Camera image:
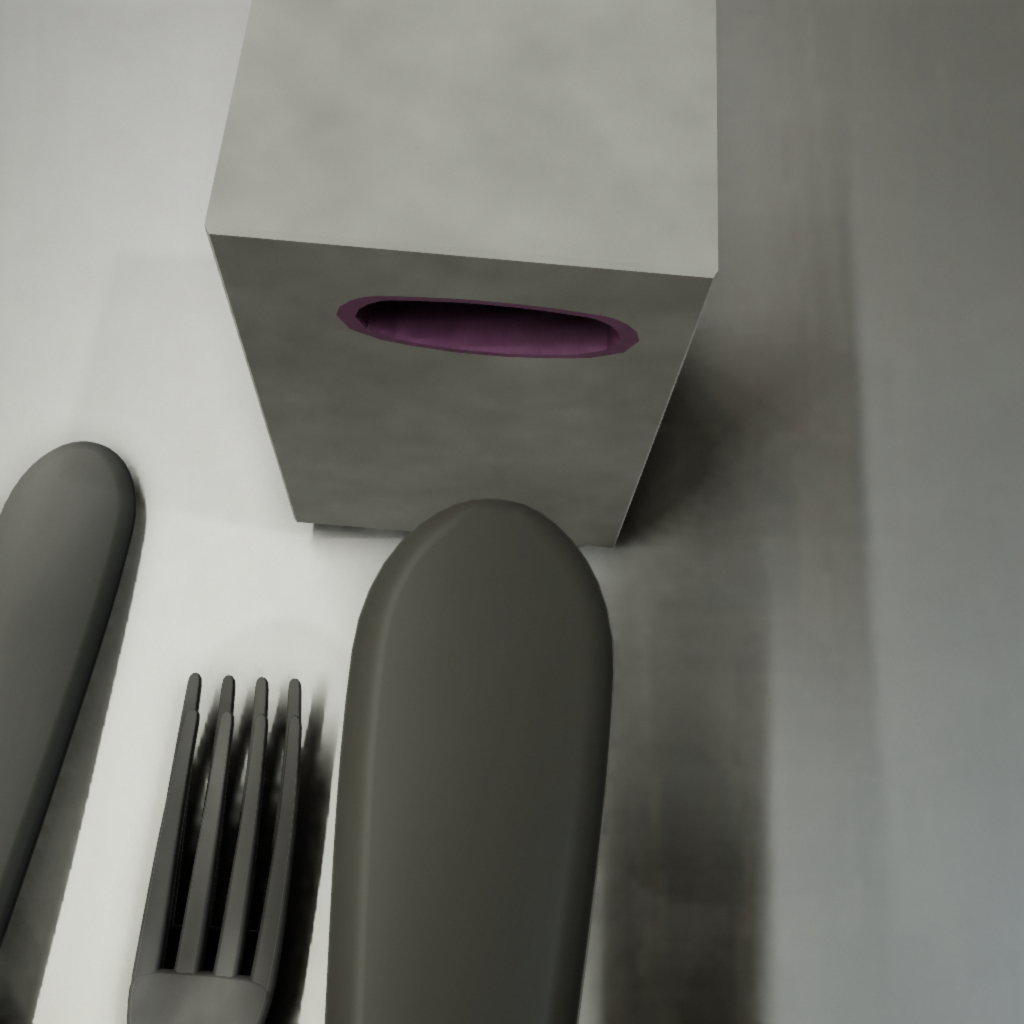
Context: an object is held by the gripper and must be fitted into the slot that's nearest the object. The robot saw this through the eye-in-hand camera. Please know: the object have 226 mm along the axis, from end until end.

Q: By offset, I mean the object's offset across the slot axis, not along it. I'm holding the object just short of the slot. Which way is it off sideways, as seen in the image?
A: Right.
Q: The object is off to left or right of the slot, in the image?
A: Right
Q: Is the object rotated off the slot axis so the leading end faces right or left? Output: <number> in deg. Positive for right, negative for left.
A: +1
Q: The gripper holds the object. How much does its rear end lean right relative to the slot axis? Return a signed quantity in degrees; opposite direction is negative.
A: -1
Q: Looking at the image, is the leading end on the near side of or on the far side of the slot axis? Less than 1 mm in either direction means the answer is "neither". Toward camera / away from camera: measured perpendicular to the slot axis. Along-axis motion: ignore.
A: far side
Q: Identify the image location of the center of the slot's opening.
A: (488, 329)
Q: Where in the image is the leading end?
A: (499, 500)
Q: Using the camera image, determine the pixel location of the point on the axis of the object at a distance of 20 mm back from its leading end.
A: (473, 748)
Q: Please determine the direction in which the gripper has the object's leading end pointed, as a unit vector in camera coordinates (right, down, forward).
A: [0.09, -0.92, 0.39]
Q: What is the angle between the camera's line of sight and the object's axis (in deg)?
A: 66°
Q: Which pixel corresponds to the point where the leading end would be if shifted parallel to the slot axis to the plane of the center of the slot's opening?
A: (511, 347)
